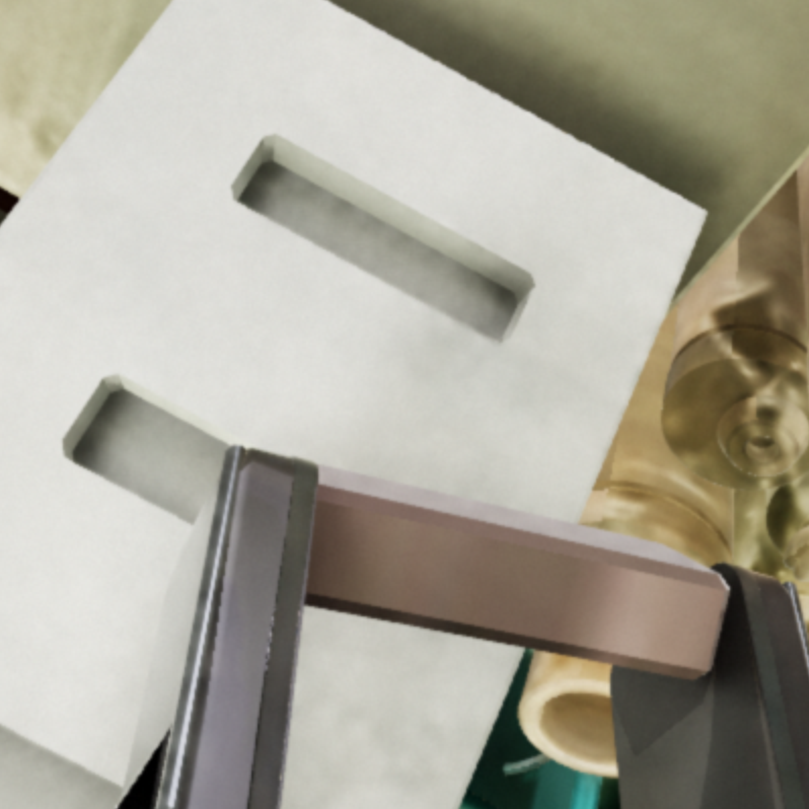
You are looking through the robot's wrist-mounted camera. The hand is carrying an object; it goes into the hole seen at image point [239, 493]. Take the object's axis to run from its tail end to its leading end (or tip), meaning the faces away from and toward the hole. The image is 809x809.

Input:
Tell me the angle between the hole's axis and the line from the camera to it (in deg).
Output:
7
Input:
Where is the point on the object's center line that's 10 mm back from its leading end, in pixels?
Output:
(509, 579)
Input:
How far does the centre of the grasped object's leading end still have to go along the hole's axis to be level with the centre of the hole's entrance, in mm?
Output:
Hard to tell when looking along the axis: roughly 19 to 33 mm. A side view would settle it.
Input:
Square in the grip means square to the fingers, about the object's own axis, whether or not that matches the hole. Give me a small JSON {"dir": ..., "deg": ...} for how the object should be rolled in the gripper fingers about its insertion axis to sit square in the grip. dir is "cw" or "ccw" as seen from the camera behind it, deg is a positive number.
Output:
{"dir": "cw", "deg": 2}
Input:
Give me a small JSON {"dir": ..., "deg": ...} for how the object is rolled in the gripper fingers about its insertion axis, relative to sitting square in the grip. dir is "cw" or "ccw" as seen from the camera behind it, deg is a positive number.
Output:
{"dir": "ccw", "deg": 2}
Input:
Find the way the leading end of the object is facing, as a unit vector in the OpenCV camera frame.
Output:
[-0.30, 0.04, 0.95]
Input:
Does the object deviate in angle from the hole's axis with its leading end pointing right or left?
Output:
Left
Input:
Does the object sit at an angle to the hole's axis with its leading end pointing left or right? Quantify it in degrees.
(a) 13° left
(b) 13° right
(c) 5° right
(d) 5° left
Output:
d
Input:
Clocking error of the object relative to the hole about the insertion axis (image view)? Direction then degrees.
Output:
CCW 15 deg
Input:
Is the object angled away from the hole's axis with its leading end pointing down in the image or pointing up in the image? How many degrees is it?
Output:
17° up
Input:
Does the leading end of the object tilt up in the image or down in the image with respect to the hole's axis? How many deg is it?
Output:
17° up
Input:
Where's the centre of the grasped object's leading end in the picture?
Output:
(473, 549)
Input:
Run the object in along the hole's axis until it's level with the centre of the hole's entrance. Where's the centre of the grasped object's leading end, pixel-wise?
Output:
(420, 565)
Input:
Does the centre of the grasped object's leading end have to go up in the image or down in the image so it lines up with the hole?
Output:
Up
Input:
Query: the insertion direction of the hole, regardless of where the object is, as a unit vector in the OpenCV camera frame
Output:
[-0.23, 0.34, 0.91]
